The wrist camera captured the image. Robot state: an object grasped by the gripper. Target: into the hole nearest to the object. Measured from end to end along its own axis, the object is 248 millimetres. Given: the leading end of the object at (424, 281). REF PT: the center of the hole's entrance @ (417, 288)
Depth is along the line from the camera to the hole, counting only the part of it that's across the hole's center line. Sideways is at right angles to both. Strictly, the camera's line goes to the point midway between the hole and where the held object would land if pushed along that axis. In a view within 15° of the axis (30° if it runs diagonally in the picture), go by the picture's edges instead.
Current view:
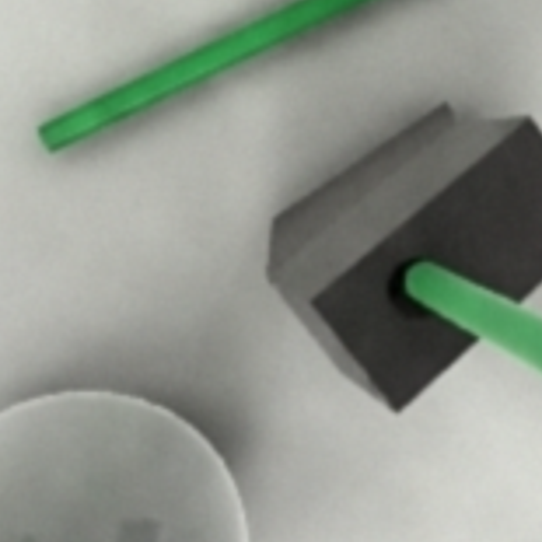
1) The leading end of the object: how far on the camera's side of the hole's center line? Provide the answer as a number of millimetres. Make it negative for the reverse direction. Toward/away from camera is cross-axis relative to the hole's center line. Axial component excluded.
0.0
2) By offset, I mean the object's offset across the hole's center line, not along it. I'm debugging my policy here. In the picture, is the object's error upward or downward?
Upward
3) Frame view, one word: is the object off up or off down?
up
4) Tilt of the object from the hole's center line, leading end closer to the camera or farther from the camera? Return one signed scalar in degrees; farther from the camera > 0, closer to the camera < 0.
-1.8
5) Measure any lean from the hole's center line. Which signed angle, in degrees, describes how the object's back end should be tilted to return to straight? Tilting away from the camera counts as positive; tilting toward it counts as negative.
-1.8°
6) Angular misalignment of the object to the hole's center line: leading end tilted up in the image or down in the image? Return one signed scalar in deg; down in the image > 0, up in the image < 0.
-3.0
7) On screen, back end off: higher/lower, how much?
Lower, 3.0°
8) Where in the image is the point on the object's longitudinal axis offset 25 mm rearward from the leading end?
(462, 301)
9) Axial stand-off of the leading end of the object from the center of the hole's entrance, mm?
Hard to tell from this far: probably 0 to 24 mm. A closer look would settle it.
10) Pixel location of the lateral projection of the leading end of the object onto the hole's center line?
(421, 289)
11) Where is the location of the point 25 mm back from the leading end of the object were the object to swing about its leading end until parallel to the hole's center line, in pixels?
(461, 293)
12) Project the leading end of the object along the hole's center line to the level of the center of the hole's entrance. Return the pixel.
(420, 280)
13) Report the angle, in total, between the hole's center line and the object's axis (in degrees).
3.5
